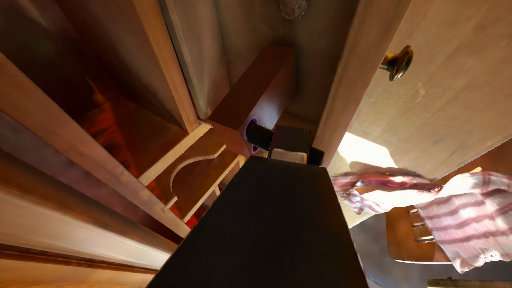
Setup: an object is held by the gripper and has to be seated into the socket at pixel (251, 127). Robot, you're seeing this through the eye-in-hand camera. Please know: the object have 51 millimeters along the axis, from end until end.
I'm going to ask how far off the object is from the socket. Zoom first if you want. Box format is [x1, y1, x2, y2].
[190, 70, 330, 210]
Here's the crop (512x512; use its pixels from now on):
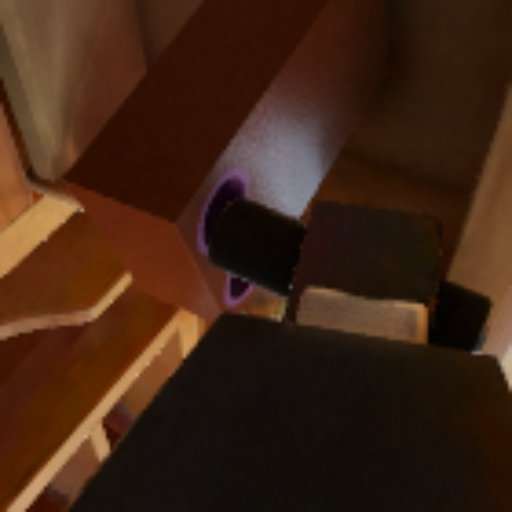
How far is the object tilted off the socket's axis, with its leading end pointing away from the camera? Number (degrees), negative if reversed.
-4.7
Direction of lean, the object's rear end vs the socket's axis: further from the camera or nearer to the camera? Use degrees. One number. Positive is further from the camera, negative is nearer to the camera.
+4.7
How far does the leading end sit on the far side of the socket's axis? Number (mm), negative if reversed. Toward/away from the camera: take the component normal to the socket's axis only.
-8.3
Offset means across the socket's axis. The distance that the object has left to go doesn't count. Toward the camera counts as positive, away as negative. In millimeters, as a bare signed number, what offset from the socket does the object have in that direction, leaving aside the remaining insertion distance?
8.3
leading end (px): (224, 229)
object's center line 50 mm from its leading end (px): (484, 332)
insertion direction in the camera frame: [-0.84, -0.35, 0.41]
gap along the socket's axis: 5.6 mm
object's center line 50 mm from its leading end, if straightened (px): (485, 330)
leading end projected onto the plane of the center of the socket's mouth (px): (200, 220)
